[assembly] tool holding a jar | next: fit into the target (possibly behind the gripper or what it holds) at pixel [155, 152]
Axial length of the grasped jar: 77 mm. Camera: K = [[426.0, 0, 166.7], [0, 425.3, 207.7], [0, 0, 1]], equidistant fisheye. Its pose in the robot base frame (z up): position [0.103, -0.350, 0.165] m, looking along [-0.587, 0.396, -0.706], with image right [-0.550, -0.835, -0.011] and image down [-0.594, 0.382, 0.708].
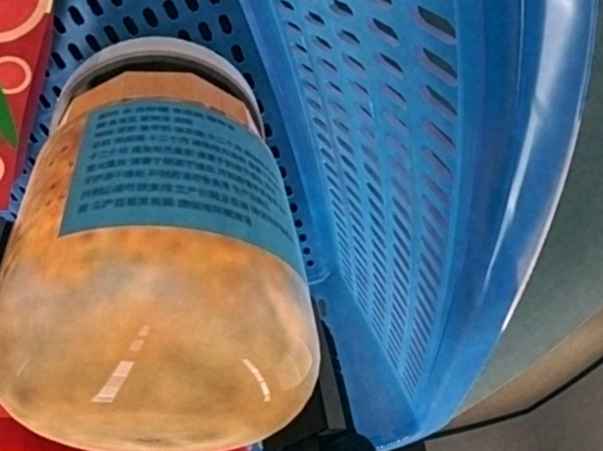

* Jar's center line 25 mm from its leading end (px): (155, 229)
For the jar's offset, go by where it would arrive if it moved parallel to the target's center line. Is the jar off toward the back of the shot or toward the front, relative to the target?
Toward the front
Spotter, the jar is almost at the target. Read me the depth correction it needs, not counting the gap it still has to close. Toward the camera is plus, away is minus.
-4.0 mm
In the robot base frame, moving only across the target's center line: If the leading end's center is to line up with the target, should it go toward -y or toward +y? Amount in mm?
2.9 mm +y
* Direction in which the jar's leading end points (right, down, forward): [0.01, -0.72, 0.69]
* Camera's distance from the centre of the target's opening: 13.6 cm
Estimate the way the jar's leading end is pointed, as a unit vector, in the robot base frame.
[0.02, -0.01, -1.00]
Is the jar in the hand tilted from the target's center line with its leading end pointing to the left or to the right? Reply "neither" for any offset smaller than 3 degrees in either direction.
neither
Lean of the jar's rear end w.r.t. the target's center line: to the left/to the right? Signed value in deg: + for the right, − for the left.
0
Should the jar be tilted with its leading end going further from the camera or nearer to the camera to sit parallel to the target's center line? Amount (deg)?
1 degree further
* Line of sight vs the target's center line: 38 degrees
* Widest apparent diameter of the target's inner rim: 201 px
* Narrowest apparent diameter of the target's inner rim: 160 px
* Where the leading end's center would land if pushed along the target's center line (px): (158, 142)
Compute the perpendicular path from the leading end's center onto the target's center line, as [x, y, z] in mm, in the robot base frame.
[-2.8, 2.9, 0.0]
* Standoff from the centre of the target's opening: 10.9 mm
